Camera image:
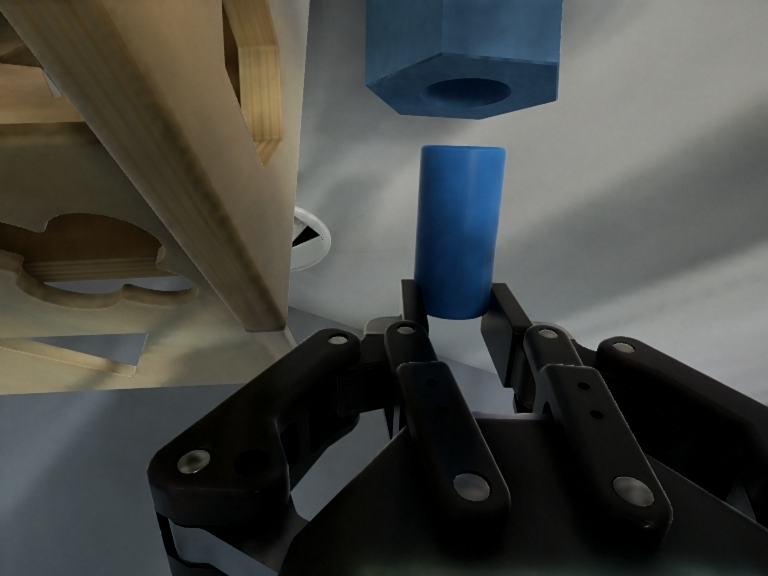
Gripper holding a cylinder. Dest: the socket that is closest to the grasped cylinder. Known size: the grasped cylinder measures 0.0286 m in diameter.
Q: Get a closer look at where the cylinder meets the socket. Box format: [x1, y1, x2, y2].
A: [290, 60, 670, 440]
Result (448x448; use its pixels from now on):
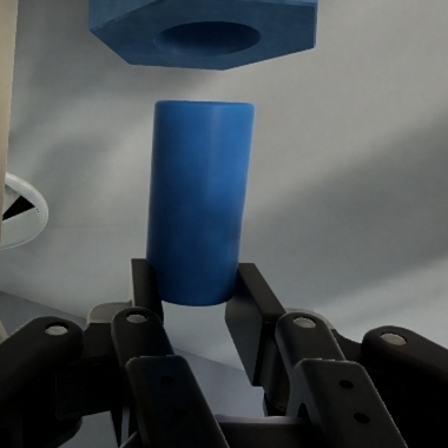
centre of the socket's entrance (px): (206, 40)
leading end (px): (204, 101)
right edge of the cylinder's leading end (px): (256, 103)
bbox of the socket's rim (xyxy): [153, 21, 260, 56]
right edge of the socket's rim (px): (260, 38)
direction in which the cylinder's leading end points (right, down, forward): [0.03, -0.95, -0.31]
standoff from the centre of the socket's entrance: 16 mm
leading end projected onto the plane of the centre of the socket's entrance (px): (206, 43)
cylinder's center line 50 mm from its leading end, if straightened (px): (198, 275)
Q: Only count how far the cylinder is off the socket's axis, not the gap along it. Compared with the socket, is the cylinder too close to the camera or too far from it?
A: Too far
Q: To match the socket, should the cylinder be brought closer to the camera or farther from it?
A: Closer
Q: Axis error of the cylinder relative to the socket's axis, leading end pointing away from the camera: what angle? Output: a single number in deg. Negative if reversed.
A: -12
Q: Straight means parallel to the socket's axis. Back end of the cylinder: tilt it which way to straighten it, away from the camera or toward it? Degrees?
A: Toward the camera, 12°
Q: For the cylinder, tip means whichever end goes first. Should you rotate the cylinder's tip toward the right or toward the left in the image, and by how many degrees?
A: Toward the left, 3°
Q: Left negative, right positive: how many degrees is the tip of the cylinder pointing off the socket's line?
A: 3°
